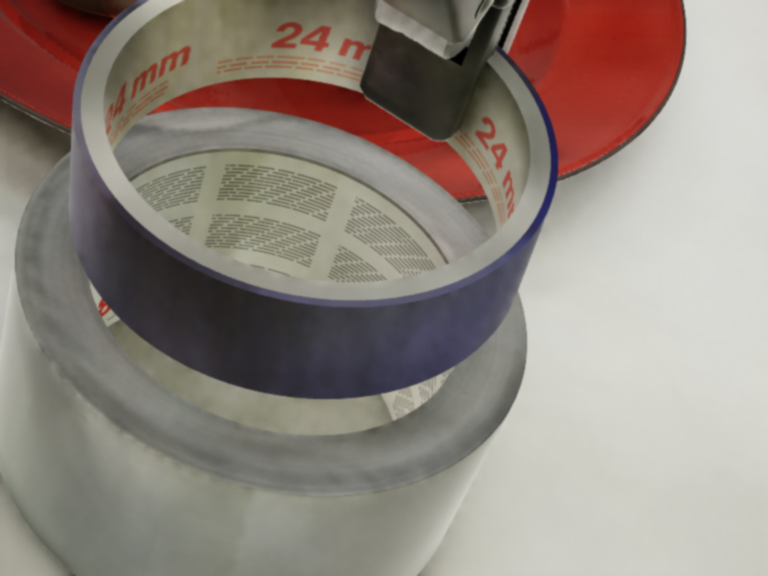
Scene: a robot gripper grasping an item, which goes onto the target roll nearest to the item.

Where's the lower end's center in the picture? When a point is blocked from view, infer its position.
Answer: (301, 214)
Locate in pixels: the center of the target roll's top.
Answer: (282, 279)
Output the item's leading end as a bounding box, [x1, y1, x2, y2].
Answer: [68, 61, 523, 399]
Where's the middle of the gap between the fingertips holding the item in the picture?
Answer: (419, 95)
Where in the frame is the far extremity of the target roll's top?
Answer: (334, 125)
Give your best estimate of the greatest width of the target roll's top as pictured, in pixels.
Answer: 526 px
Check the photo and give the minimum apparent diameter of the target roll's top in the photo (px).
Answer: 367 px
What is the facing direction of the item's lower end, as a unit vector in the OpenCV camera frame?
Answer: [-0.18, 0.65, 0.74]
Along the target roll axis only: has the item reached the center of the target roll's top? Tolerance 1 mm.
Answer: No
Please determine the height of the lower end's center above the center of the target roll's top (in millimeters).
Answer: 17.2 mm
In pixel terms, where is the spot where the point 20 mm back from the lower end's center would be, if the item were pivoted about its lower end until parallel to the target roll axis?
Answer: (328, 135)
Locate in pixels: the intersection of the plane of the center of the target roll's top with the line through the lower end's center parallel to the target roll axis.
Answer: (280, 276)
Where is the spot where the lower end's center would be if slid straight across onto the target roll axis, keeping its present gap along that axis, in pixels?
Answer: (303, 218)
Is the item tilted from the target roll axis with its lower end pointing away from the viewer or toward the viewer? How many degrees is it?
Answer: Away, 5°
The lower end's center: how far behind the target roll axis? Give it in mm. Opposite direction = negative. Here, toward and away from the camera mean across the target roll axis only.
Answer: 0.9
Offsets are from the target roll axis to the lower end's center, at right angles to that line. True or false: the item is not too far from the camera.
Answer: False
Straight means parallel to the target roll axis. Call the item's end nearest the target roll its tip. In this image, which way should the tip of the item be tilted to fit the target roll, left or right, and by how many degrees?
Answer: Left, 5 degrees
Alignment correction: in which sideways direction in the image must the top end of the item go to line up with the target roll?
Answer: Right
